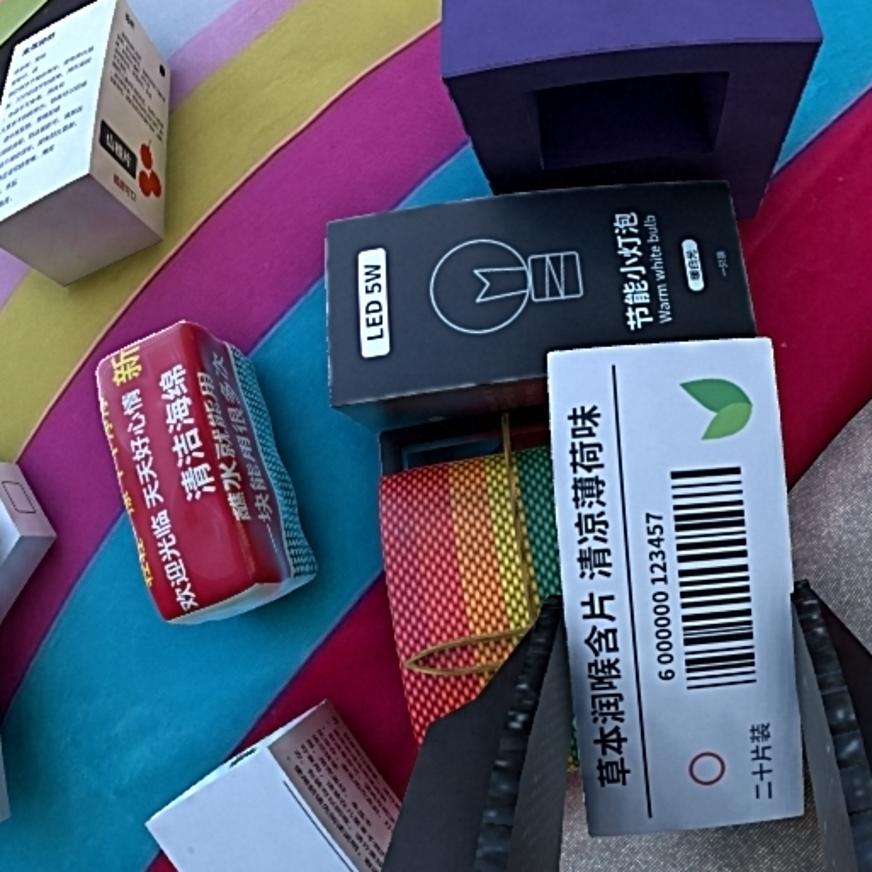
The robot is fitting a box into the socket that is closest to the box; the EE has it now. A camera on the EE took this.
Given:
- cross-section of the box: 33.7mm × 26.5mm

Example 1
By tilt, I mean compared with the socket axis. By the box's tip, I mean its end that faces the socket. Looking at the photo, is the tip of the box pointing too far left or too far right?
It's pointing too far right.

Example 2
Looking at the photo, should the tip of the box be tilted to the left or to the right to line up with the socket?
To the left.

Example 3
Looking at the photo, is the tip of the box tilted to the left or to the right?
To the right.

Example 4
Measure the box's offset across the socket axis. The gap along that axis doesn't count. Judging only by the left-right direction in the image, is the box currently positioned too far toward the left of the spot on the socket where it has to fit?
Yes

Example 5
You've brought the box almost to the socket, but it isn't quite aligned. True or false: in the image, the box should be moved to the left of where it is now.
False
